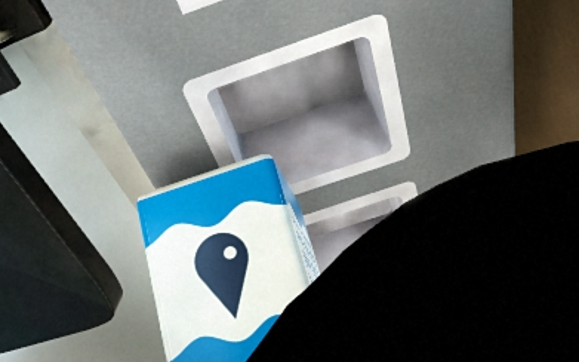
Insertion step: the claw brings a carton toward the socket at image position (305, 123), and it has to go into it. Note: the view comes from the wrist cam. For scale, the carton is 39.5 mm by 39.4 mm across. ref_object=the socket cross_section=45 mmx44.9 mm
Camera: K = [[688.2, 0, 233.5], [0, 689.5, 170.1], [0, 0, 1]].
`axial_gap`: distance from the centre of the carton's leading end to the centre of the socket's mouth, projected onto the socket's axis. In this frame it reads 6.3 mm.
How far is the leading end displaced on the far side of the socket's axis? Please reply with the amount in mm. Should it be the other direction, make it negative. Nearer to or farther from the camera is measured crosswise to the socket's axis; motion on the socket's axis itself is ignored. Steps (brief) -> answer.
Leading end at (220, 195), socket at (305, 123)
Gap along the axis ≈ 6.3 mm
Pushed straight in, it lands at (217, 180)
Its miss has a component of 32.3 px to the far side
Scale that way ≈ 2.46 px/mm
Offset = 32.3 / 2.46 = 13.1 mm
=> 13.1

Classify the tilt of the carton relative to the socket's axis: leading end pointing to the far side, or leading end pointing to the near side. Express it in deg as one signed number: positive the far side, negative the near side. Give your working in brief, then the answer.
If it were straight, the carton would be seen about 47° from end-on
It's seen about 66° from end-on
Its rear end leans 66 - 47 = 19° to the far side, so its leading end points to the near side
=> -19
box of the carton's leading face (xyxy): [133, 147, 295, 235]
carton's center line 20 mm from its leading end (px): (236, 259)
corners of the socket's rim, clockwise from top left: (204, 92), (369, 33), (392, 150), (252, 197)
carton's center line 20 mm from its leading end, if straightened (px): (230, 249)
